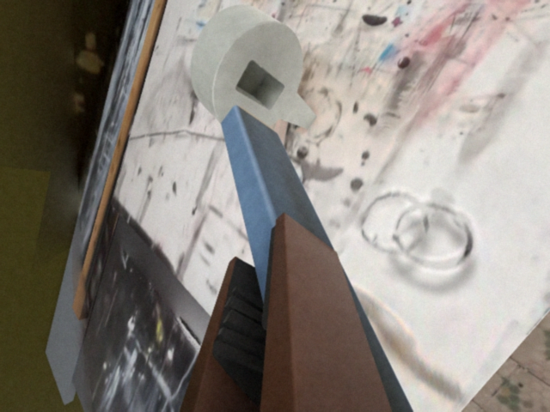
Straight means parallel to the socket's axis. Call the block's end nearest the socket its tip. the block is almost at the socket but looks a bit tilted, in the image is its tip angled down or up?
its tip is angled up.

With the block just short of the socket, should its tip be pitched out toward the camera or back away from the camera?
Out toward the camera

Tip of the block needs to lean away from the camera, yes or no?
No

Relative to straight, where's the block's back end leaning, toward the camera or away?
It's leaning toward the camera.

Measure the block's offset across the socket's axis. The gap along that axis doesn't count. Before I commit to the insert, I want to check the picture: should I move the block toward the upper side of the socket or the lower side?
Move it toward the upper side in the picture.

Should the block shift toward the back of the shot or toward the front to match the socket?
Toward the back

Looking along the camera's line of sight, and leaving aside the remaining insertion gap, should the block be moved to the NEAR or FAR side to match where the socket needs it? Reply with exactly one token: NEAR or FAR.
FAR

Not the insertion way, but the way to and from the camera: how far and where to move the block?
16.3 mm farther from the camera
